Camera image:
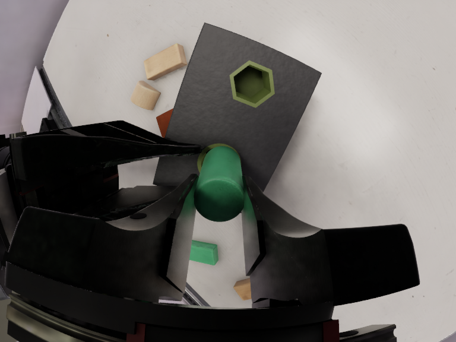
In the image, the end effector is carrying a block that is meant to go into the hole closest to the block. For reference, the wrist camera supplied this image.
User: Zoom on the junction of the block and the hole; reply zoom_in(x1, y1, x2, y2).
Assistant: zoom_in(170, 110, 290, 230)
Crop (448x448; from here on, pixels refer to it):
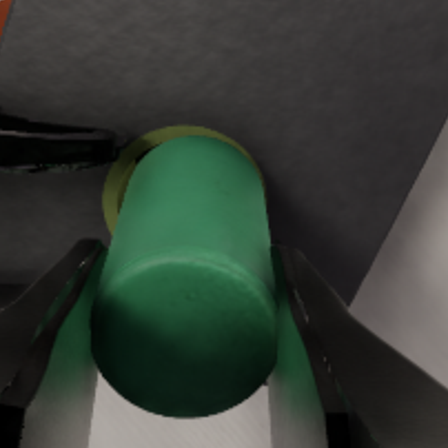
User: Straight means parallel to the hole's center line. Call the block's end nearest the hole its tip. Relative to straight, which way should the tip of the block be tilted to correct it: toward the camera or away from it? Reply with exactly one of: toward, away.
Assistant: toward
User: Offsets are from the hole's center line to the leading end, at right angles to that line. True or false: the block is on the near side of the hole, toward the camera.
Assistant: True
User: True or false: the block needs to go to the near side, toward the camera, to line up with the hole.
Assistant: False
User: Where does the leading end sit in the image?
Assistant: [195, 200]
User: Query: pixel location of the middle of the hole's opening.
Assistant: [184, 204]
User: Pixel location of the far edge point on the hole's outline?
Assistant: [180, 264]
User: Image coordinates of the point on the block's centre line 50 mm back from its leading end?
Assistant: [187, 306]
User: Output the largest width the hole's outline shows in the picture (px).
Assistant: 136 px
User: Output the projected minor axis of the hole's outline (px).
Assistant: 124 px
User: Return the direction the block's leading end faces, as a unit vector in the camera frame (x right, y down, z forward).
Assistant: [0.00, -0.38, 0.92]
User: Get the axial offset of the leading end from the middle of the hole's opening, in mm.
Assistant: 5 mm
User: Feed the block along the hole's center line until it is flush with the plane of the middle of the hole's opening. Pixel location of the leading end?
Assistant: [195, 190]
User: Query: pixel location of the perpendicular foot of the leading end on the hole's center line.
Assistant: [183, 214]
